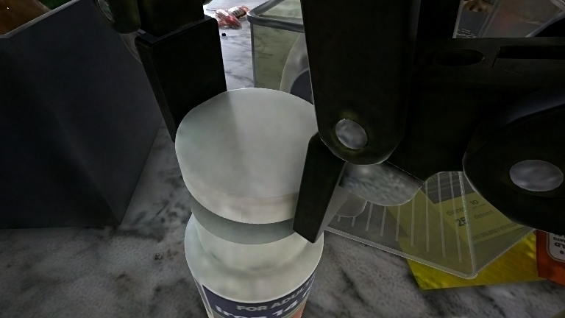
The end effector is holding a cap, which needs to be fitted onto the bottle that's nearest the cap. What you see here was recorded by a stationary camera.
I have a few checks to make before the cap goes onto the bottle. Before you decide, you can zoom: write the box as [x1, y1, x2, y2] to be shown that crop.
[130, 80, 350, 300]
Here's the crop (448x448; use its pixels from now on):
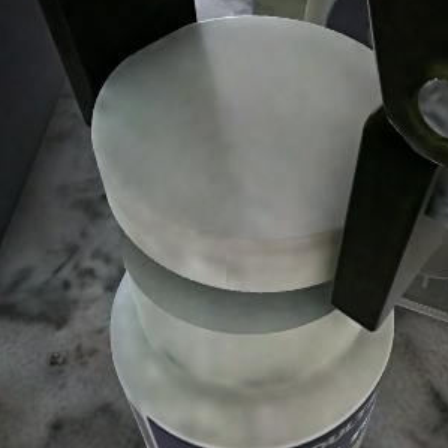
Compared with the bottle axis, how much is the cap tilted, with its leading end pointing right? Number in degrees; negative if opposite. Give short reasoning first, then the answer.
Leading end at (262, 158)
10 mm back along its center line: (265, 111)
If it were straight, that would be at (262, 107)
The difference has a component of 2.3 px right
At about 7.04 px/mm, that's 2.3 / 7.04 = 0.3 mm
Its upper end leans asin(0.3 / 10) = 2° that way, so its leading end points left
Answer: -2
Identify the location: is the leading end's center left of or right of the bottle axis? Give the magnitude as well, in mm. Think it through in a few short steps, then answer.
Leading end at (262, 158), bottle at (254, 215)
Gap along the axis ≈ 7.1 mm
Pushed straight on, it lands at (262, 190)
Its miss has a component of 7.5 px right
Scale that way ≈ 6.25 px/mm
Offset = 7.5 / 6.25 = 1.2 mm
Answer: right, 1.2 mm
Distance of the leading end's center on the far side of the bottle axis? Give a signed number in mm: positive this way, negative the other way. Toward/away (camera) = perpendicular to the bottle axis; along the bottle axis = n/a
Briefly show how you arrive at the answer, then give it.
Leading end at (262, 158), bottle at (254, 215)
Gap along the axis ≈ 7.1 mm
Pushed straight on, it lands at (262, 190)
Its miss has a component of 25.5 px away from the camera
Scale that way ≈ 4.63 px/mm
Offset = 25.5 / 4.63 = 5.5 mm
Answer: 5.5
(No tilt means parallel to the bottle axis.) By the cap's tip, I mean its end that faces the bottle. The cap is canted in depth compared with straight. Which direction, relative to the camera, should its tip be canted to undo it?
Toward the camera
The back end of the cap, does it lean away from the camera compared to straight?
No
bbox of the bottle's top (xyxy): [119, 131, 381, 335]
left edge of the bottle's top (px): (120, 217)
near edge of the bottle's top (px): (254, 335)
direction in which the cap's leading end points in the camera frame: [-0.10, 0.67, 0.74]
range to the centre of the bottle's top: 8.7 cm
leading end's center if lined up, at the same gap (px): (254, 184)
